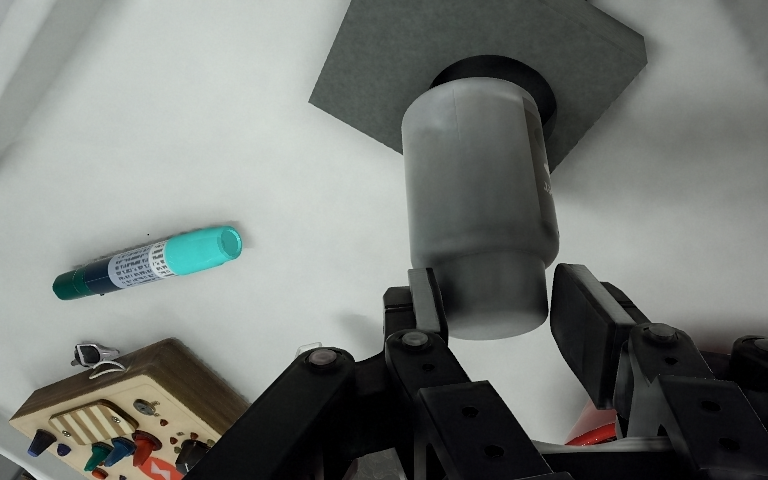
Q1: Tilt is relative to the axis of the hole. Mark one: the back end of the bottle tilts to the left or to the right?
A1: right

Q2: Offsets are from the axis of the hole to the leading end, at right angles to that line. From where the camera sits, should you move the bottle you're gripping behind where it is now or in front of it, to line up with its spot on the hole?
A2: Behind

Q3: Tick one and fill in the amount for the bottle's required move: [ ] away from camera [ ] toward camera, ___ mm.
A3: Away from camera, 2.5 mm

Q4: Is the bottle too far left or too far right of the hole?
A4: left

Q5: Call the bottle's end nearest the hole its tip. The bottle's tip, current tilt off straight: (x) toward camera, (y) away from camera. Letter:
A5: x

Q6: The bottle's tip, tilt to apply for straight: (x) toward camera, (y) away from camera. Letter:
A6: y

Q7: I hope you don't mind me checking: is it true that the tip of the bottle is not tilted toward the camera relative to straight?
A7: No
